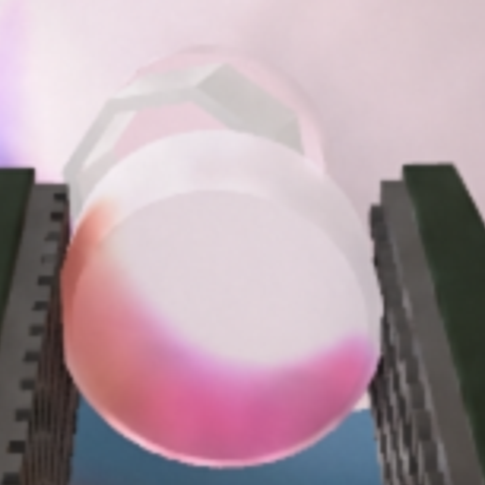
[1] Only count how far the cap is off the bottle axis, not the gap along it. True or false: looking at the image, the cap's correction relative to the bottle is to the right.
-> False

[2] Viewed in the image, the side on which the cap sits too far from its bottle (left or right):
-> Right

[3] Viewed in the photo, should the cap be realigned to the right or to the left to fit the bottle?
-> Left

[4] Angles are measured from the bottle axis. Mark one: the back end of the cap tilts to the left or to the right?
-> right

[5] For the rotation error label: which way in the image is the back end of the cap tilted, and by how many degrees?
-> Right, 14°

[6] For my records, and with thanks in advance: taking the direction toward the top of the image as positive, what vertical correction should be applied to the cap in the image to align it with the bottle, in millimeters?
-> +4 mm
